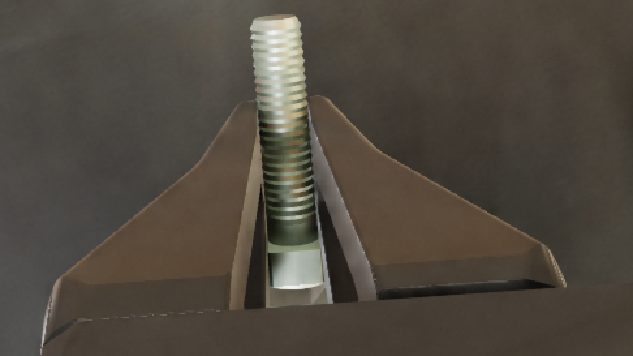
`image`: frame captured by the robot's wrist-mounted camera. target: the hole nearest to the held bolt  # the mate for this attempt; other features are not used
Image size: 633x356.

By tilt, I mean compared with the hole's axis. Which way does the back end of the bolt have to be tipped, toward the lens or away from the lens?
Toward the lens
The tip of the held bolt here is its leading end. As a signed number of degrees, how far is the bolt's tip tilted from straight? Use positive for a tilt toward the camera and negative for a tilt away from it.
+17°
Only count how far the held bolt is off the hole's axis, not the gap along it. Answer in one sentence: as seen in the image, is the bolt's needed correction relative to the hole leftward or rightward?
Its needed correction is leftward.
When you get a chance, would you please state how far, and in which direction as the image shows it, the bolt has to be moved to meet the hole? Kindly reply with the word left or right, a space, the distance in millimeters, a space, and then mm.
left 2.0 mm
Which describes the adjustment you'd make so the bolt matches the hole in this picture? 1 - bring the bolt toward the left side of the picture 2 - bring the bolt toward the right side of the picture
1
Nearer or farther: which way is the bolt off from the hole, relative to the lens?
Nearer
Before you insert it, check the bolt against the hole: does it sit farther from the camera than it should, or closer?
Closer
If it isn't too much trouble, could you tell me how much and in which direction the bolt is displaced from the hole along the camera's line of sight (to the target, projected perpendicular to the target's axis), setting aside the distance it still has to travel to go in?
3.6 mm toward the camera
